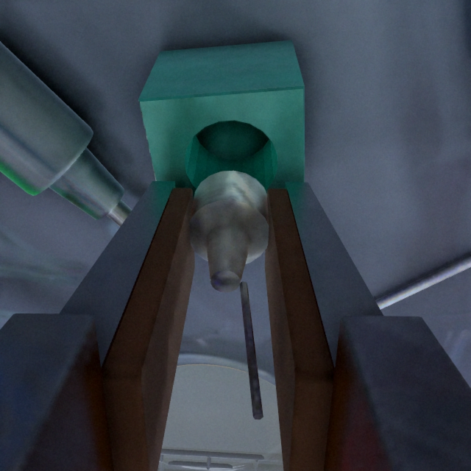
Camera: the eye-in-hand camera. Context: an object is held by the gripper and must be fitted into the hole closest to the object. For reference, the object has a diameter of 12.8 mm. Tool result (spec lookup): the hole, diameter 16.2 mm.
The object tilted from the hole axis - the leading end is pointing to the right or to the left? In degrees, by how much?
right, 1.0°
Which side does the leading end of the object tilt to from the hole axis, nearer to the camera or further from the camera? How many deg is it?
further, 0.3°
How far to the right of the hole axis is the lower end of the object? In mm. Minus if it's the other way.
0.3
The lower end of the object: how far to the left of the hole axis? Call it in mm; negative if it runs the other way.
-0.3
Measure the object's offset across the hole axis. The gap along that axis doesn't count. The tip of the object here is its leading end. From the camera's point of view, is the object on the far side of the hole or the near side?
The far side
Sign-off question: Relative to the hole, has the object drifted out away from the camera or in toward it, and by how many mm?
Out away from the camera, 4.5 mm
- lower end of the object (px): x=231, y=203
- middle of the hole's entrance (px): x=231, y=164
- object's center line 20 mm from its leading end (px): x=225, y=282
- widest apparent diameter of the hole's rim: 93 px
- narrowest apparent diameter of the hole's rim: 82 px
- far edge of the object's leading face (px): x=229, y=234
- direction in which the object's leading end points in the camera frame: [0.03, -0.59, 0.80]
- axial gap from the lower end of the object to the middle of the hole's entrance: 5.8 mm
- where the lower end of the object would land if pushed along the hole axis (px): x=231, y=186
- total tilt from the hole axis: 1.0°
